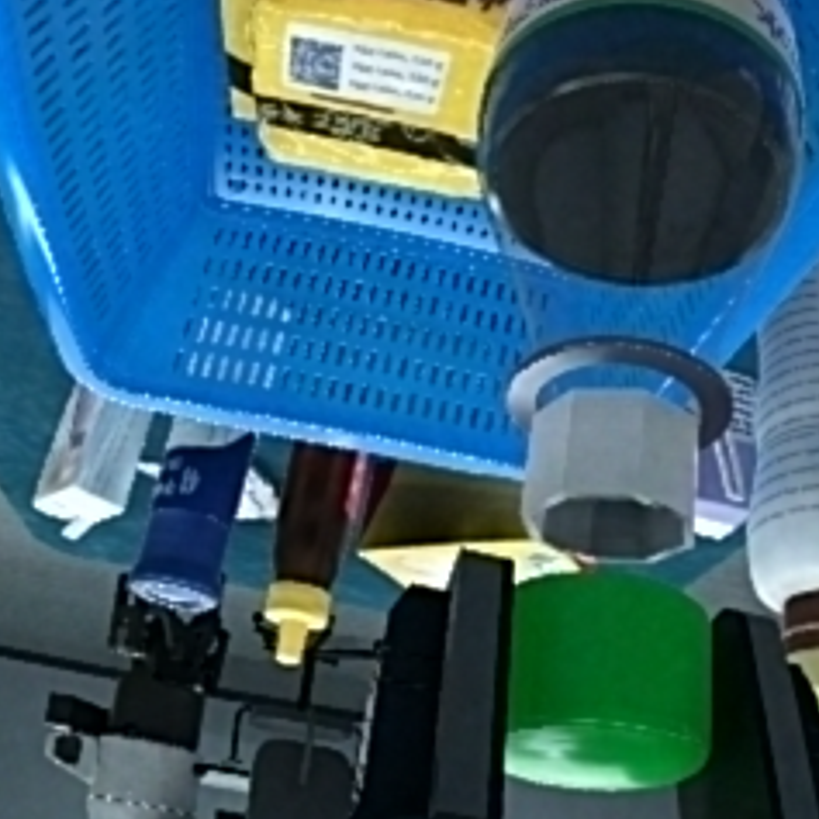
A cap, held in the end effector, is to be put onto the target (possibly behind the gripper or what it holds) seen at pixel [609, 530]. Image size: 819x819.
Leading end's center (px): (598, 626)
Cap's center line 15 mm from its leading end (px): (591, 731)
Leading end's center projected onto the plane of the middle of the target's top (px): (605, 535)
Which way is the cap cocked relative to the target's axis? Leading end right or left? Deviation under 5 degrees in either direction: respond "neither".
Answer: neither
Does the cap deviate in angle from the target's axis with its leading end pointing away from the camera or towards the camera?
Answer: Away
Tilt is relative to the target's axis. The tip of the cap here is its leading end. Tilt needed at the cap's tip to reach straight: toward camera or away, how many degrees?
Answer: Toward, 9°
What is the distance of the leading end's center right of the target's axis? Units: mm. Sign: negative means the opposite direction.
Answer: -0.4
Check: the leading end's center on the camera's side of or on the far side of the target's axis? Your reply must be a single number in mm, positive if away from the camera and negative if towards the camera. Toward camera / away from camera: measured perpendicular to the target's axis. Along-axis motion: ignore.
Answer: +1.7
